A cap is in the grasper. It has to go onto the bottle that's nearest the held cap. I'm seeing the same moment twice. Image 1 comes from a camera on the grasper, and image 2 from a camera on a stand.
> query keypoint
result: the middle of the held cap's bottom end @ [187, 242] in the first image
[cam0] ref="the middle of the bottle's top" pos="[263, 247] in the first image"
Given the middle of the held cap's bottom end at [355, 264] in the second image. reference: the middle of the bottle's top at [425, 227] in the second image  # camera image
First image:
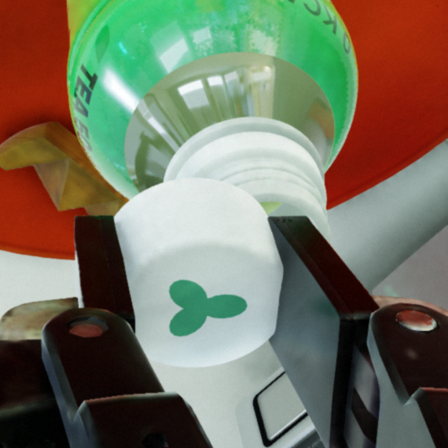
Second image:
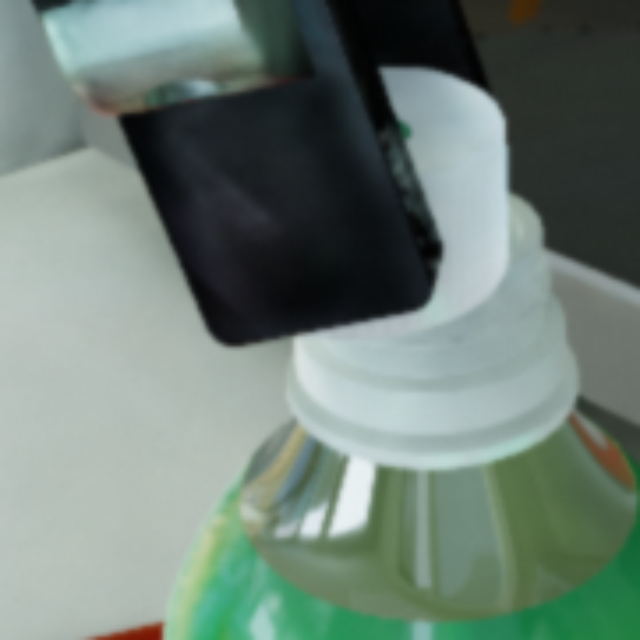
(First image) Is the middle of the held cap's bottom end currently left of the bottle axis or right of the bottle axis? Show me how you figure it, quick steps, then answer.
Leading end at [187, 242], bottle at [263, 247]
Gap along the axis ≈ 3.6 mm
Pushed straight on, it lands at [184, 229]
Its miss has a component of 71.6 px left
Scale that way ≈ 5.43 px/mm
Offset = 71.6 / 5.43 = 13.2 mm
Final answer: Left
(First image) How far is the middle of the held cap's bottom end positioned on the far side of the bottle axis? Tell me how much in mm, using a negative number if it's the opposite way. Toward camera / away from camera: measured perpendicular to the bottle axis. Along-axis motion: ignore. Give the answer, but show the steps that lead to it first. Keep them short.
The first image: leading end at [187, 242], bottle at [263, 247]
The second image: leading end at [355, 264], bottle at [425, 227]
Let g be the gap along the axis, d the offset away from the first image's camera, and s the offset to the right in the first image
s ≈ -13.2 mm
In the first image it looks -4.6 mm out along the axis: 0.67 g + 0.74 d + 0.04 s = -4.6
In the second image it looks -7.2 mm across the axis (right is positive): 0.99 d - 0.12 s = -7.2
Solving: g = 3.7 mm, d = -8.9 mm
Final answer: -8.9
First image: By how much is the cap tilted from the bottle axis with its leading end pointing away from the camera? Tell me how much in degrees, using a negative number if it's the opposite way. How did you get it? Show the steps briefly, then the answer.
If it were straight, the cap would be seen about 41° from end-on
It's seen about 42° from end-on
Its back end leans 42 - 41 = 1° farther from the camera, so its leading end points closer to the camera
Final answer: -1
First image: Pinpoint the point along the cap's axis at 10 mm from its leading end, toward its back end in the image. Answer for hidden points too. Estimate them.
[195, 281]
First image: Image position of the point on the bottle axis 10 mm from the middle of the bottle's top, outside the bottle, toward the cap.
[275, 284]
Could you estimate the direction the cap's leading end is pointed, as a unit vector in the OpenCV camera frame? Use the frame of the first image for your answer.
[-0.02, -0.51, 0.86]
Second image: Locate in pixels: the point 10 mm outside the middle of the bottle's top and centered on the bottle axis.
[421, 144]
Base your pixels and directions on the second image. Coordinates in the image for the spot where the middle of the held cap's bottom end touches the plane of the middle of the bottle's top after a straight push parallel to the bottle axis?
[356, 295]
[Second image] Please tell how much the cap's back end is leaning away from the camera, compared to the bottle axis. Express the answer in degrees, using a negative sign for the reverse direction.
0
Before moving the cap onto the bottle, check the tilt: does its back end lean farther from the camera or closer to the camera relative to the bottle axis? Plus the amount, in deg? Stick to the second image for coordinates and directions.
0°
